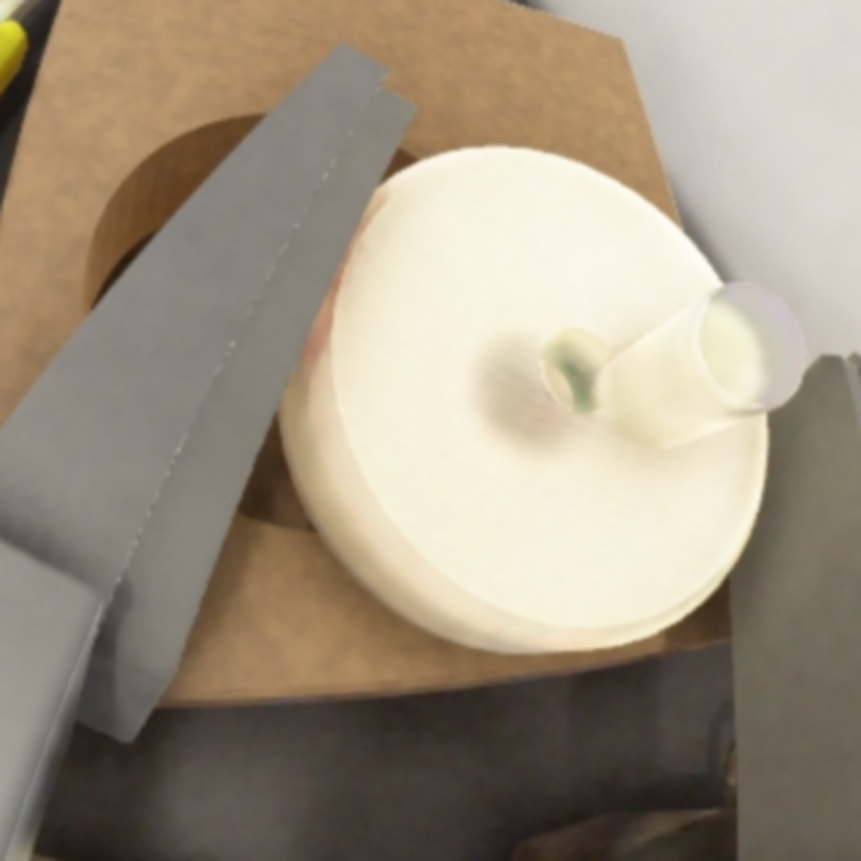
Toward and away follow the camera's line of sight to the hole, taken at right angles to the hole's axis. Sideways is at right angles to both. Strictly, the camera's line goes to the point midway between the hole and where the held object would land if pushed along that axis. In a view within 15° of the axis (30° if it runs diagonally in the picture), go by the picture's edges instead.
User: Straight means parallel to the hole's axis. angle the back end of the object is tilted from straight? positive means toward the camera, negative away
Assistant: +5°
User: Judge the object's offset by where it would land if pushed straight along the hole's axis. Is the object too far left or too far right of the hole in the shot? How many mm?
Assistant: Right, 19.1 mm
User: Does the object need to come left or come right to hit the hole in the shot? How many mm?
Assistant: Left, 19.1 mm
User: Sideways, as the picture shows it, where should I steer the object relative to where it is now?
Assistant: Further left
